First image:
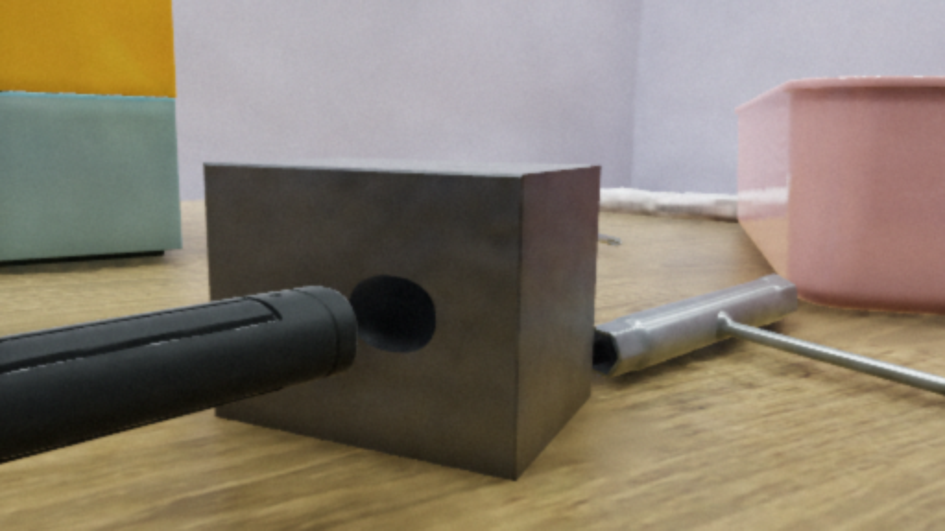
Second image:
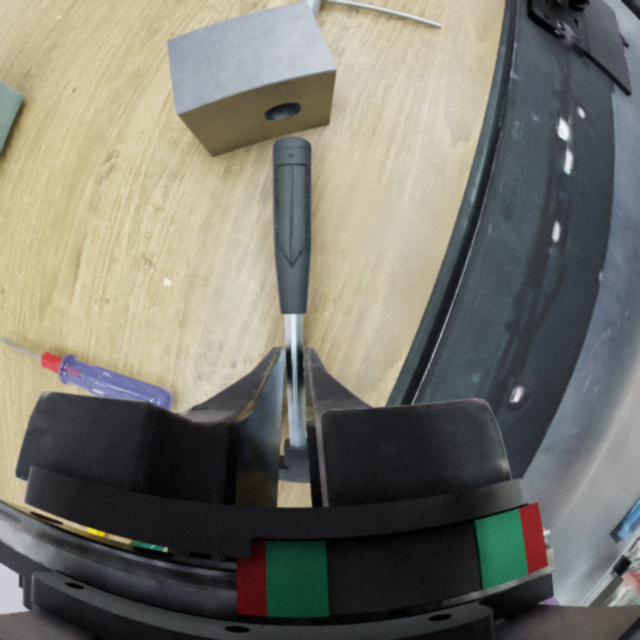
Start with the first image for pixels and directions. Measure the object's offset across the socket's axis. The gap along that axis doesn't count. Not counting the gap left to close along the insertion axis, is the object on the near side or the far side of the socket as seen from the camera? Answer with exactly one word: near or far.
near

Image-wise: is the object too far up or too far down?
Too far up

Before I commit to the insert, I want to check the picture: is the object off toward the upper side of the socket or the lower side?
It's off toward the upper side in the picture.

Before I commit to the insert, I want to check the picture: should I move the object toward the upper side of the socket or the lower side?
Move it toward the lower side in the picture.

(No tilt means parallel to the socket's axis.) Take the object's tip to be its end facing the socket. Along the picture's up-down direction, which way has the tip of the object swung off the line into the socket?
Downward

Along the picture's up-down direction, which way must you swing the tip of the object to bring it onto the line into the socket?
Upward

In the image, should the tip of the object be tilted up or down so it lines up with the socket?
up

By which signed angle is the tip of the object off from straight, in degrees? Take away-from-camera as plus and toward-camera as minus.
-13°
